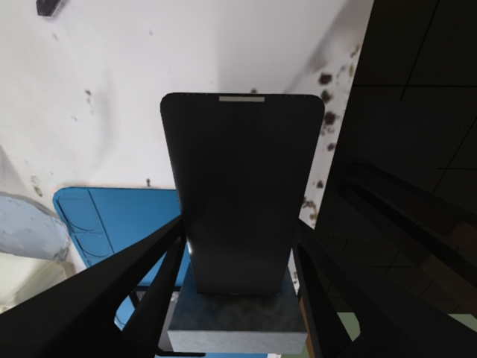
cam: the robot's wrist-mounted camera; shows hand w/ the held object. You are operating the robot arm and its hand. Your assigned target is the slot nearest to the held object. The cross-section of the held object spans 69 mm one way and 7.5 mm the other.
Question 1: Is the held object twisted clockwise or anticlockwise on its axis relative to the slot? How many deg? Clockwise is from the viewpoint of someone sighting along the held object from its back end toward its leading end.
1° clockwise
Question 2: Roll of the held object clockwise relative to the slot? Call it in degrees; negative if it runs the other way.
1
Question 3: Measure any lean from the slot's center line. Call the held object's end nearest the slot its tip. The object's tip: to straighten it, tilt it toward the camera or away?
Toward, by 4°.
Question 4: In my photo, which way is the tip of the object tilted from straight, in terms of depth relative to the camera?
Away from the camera
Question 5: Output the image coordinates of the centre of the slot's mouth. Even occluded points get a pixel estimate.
[238, 289]
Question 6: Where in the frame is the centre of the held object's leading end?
[238, 289]
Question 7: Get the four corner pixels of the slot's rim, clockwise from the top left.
[198, 284], [277, 285], [280, 295], [195, 293]
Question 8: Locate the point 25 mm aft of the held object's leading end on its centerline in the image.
[238, 271]
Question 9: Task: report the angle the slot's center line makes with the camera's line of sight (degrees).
31
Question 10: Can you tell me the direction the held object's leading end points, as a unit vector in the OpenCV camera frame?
[-0.01, 0.87, 0.49]
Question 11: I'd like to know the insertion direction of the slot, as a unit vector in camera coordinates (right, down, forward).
[-0.01, 0.91, 0.42]
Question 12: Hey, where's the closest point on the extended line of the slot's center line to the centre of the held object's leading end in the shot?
[238, 289]
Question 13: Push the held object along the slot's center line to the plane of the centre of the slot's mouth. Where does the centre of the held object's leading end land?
[238, 289]
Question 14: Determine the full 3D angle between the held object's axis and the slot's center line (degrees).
4
